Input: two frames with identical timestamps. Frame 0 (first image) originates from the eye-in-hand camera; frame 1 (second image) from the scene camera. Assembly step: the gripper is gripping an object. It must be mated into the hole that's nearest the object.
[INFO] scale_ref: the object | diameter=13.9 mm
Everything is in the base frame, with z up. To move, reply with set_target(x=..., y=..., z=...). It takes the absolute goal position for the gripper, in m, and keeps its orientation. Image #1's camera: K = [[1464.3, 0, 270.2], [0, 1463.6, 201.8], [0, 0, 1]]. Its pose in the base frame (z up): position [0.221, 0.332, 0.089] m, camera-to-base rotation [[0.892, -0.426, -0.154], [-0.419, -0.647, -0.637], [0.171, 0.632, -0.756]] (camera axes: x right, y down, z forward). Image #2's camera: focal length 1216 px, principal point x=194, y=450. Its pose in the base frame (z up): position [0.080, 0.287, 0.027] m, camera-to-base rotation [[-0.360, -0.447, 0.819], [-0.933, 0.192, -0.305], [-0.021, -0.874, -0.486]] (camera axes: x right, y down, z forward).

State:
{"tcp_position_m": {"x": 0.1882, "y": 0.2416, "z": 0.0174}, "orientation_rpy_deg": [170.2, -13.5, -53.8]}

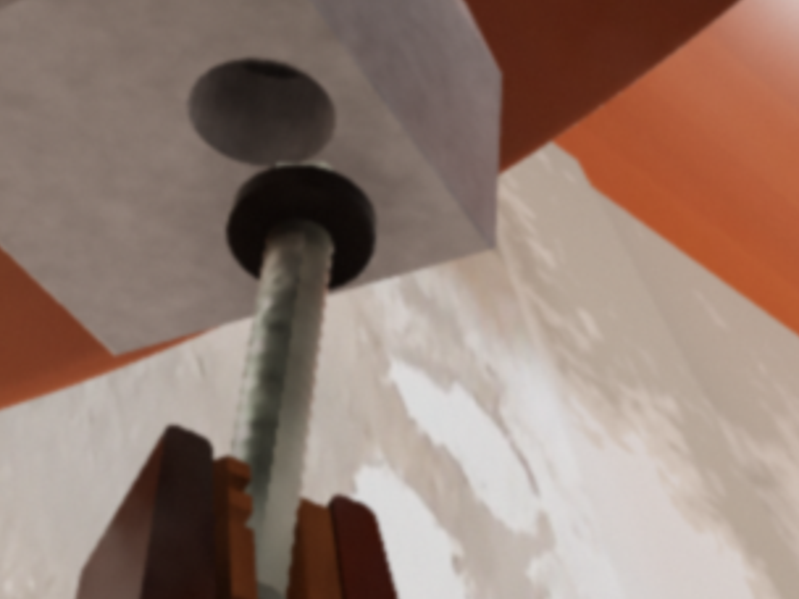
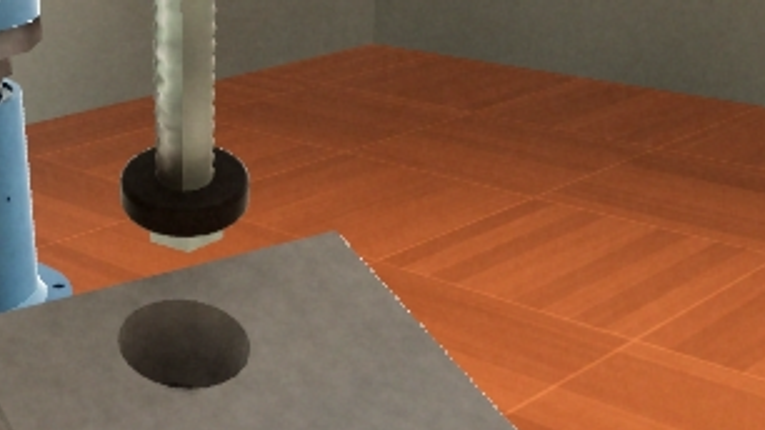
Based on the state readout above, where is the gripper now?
{"x": 0.1882, "y": 0.2416, "z": 0.0174}
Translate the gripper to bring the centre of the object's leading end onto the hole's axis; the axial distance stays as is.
set_target(x=0.1825, y=0.2428, z=0.0154)
